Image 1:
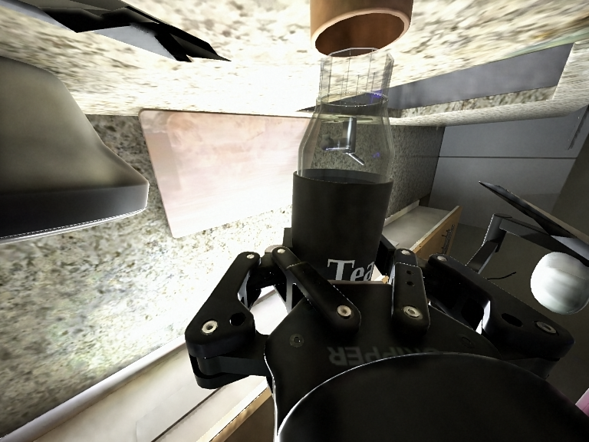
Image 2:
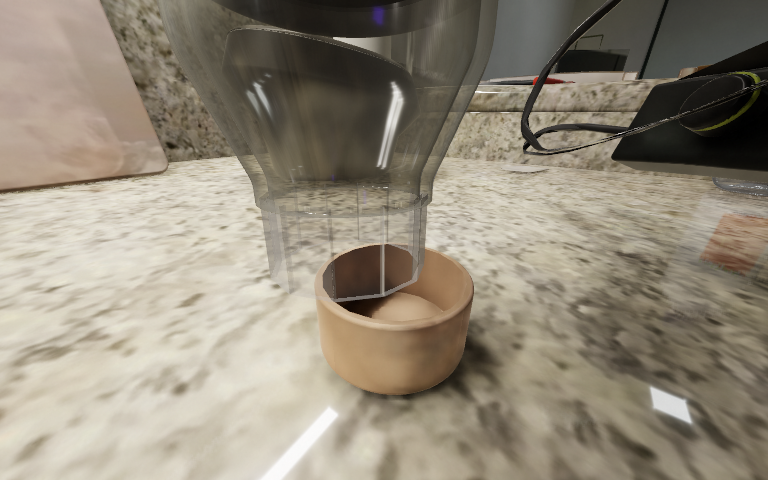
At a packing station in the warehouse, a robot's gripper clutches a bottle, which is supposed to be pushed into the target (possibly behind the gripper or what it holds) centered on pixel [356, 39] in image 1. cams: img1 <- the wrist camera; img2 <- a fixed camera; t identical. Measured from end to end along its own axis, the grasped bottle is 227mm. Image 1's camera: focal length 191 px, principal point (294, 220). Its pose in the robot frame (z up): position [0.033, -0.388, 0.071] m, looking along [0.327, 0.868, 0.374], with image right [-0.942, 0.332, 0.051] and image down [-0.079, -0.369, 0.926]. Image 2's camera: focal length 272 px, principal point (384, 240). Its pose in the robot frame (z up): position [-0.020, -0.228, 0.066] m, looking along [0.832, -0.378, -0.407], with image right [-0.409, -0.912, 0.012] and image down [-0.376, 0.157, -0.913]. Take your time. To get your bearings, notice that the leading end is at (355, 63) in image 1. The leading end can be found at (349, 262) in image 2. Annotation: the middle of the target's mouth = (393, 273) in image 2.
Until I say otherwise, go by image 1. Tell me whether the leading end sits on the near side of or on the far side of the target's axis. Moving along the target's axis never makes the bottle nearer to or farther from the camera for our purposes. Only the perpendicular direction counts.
far side
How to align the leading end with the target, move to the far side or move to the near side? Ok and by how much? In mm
near side, 13 mm
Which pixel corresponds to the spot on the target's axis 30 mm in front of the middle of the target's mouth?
(353, 107)
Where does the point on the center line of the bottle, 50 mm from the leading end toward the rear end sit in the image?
(343, 155)
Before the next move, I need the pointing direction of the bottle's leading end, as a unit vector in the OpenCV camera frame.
[0.04, -0.93, -0.38]
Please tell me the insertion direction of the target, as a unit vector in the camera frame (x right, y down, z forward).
[-0.05, -0.93, -0.37]
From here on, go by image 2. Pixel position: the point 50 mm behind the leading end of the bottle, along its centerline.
(341, 50)
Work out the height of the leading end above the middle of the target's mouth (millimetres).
6 mm
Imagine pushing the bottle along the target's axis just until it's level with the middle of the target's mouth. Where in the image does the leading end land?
(350, 281)
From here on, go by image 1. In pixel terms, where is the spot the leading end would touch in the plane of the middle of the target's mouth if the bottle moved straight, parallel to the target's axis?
(356, 50)
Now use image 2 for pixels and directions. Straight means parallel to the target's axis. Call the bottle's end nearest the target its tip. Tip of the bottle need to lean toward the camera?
No
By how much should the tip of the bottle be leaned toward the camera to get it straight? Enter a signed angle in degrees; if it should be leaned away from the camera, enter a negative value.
-5°
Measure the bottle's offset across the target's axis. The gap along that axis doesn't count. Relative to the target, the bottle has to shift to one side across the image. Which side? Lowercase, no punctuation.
right
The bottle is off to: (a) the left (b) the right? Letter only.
a
